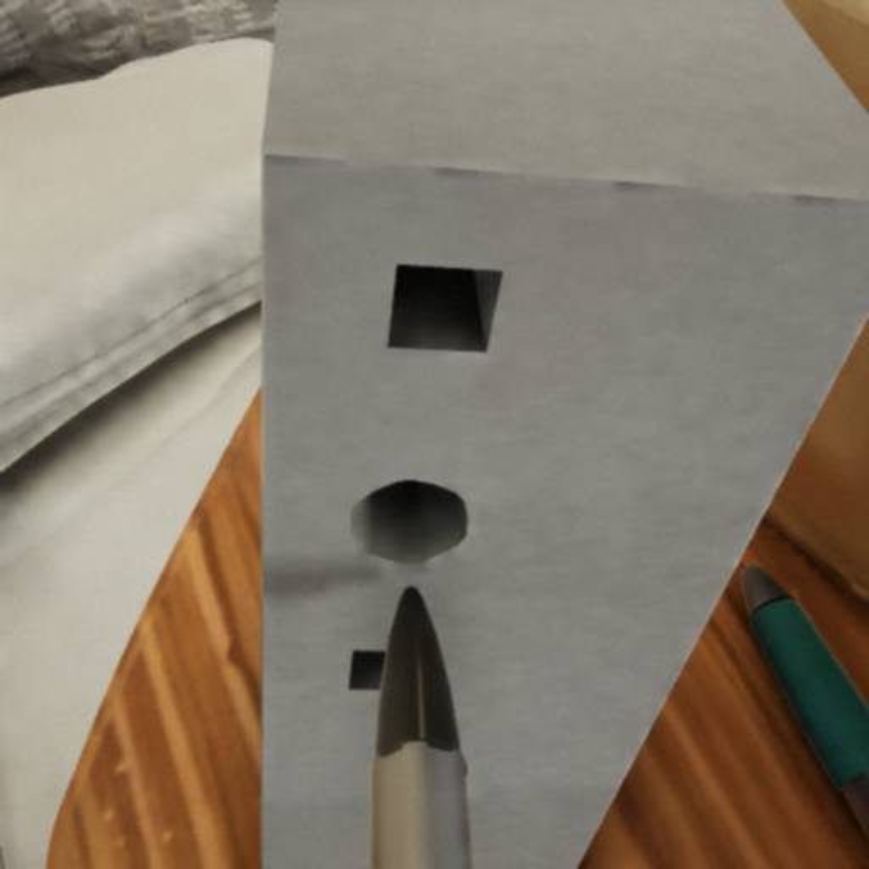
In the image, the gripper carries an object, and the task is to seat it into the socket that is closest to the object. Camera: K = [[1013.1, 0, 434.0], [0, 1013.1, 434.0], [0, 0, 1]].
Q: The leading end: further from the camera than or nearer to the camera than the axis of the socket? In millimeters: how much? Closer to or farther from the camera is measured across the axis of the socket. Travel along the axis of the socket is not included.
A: 6.3 mm further
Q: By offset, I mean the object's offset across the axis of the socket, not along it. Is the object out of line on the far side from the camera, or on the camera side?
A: On the far side from the camera, 6.3 mm.
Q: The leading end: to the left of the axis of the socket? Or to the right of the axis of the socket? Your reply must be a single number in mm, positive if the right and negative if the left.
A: -0.2
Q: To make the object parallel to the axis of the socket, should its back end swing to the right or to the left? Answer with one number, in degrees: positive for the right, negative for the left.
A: 1
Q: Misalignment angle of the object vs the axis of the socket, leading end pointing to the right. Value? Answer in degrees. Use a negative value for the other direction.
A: 1
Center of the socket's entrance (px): (409, 524)
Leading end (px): (410, 590)
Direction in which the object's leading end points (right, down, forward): [-0.05, -0.70, 0.71]
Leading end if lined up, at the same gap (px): (411, 550)
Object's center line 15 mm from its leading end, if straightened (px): (418, 729)
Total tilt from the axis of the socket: 1 deg
